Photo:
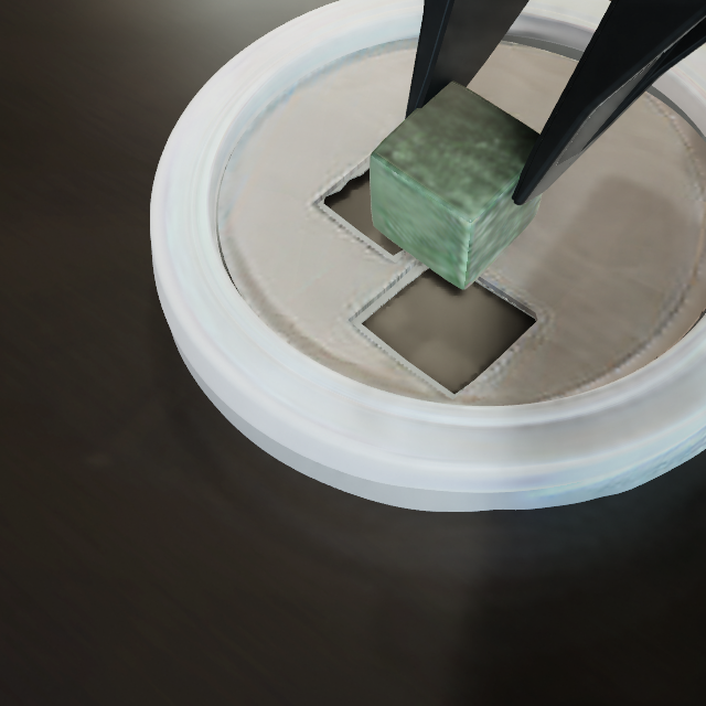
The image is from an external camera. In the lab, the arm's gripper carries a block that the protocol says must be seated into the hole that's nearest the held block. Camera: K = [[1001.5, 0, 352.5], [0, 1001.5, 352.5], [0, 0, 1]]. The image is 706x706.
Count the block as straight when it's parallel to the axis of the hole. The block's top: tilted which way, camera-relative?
Toward the camera.

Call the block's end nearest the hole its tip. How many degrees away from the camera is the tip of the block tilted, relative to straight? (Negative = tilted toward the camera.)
8°

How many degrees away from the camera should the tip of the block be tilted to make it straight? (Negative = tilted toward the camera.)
-8°

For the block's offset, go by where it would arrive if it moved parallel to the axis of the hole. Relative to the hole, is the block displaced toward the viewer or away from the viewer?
Away from the viewer

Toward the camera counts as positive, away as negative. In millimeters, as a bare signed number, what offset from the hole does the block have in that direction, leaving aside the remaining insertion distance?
-13.7

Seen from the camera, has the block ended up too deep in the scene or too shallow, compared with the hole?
Too deep

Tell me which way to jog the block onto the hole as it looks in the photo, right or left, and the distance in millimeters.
Left, 1.8 millimeters

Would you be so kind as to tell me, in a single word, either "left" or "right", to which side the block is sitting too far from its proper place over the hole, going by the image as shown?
right
